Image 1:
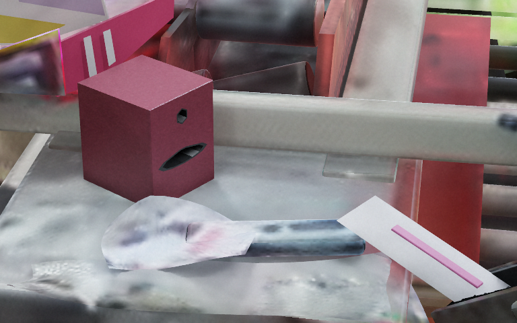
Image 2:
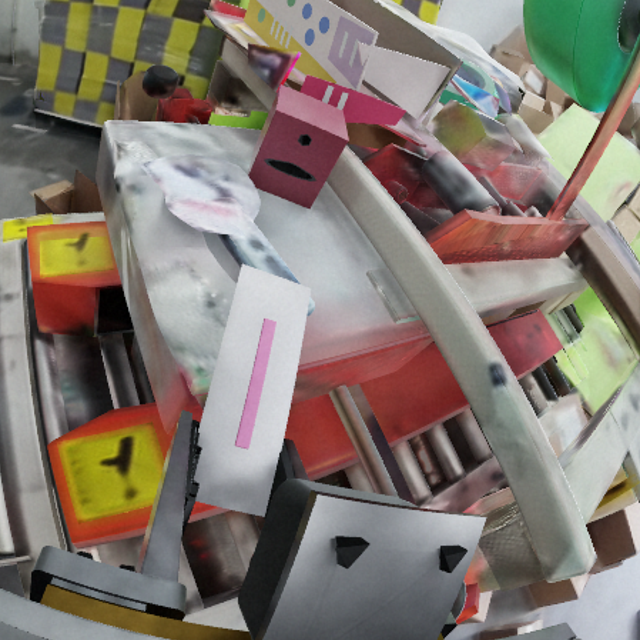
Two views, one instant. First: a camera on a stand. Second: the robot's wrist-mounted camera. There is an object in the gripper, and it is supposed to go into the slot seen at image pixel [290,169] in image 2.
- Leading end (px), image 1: (356, 207)
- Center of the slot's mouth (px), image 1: (183, 155)
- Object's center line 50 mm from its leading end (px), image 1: (443, 267)
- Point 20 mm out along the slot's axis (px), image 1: (212, 167)
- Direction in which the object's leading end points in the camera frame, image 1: [-0.74, -0.51, 0.43]
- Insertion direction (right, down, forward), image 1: [-0.77, -0.30, 0.57]
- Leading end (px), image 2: (277, 276)
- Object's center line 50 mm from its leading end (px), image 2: (251, 396)
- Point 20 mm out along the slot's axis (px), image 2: (289, 185)
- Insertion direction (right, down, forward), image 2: [0.18, -0.75, 0.64]
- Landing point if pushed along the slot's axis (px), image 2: (290, 148)
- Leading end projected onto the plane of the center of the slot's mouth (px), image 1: (174, 136)
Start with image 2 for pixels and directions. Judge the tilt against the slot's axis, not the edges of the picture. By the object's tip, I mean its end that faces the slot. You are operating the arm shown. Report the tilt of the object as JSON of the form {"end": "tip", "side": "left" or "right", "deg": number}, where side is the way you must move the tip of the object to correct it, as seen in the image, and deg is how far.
{"end": "tip", "side": "left", "deg": 4.3}
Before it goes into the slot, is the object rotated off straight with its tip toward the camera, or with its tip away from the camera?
It's rotated with its tip toward the camera.
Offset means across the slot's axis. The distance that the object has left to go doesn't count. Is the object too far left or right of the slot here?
left
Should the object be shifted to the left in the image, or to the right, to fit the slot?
It should be shifted to the right.
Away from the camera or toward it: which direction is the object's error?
Toward the camera.
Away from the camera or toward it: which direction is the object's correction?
Away from the camera.
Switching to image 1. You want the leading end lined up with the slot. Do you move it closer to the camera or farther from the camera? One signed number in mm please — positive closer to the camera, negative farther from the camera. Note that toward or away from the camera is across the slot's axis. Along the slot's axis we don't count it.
-12.5
